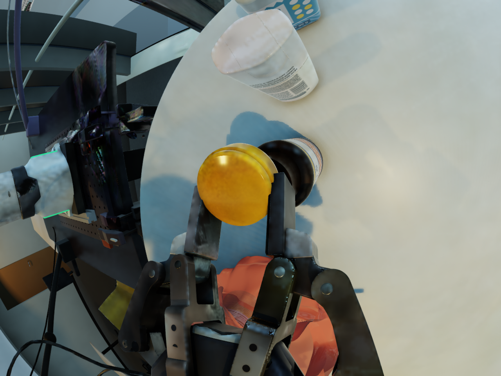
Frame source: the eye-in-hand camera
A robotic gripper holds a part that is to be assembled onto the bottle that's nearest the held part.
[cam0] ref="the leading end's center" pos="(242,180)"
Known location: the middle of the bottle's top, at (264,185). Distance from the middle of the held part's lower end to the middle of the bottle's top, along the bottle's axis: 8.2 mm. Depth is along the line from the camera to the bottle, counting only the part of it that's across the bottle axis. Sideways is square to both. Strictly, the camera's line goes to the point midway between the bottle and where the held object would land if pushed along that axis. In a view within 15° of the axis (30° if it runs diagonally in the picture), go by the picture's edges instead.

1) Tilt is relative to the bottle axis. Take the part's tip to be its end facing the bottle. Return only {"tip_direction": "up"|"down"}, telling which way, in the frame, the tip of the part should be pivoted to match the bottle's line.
{"tip_direction": "down"}

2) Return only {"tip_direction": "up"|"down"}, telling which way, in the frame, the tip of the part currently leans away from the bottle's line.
{"tip_direction": "up"}

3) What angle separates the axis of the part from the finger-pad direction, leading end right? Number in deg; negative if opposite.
2

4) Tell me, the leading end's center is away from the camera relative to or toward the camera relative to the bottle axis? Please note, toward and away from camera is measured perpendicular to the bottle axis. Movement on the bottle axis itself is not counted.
away

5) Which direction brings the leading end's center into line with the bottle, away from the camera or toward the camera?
toward

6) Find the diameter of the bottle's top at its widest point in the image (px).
57 px

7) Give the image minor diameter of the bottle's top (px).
52 px

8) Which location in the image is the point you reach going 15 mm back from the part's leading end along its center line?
(230,192)

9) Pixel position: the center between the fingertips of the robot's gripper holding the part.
(244,186)

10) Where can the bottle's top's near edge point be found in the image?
(288,172)

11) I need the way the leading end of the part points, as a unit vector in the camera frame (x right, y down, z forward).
[0.35, -0.40, 0.85]

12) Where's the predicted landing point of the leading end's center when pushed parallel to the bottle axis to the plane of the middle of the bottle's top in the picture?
(249,177)

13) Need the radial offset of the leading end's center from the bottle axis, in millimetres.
10 mm
